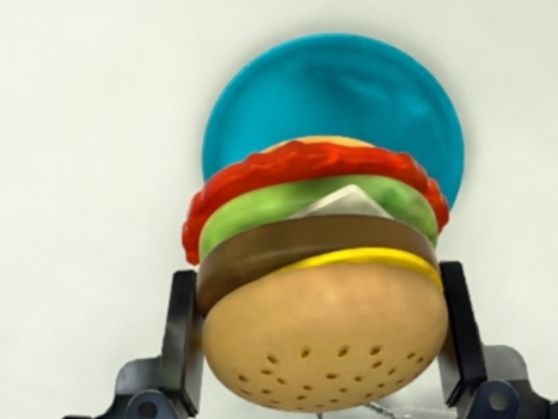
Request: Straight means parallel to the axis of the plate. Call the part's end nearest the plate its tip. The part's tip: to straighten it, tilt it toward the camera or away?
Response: Away, by 31°.
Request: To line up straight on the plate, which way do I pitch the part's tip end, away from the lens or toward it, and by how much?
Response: Away from the lens, 31°
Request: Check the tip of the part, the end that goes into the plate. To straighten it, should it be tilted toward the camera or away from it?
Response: Away from it
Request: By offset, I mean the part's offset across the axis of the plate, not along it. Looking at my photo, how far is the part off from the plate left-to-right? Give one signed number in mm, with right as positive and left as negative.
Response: -9.6 mm
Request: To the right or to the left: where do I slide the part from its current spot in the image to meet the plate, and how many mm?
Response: To the right, 9.6 mm
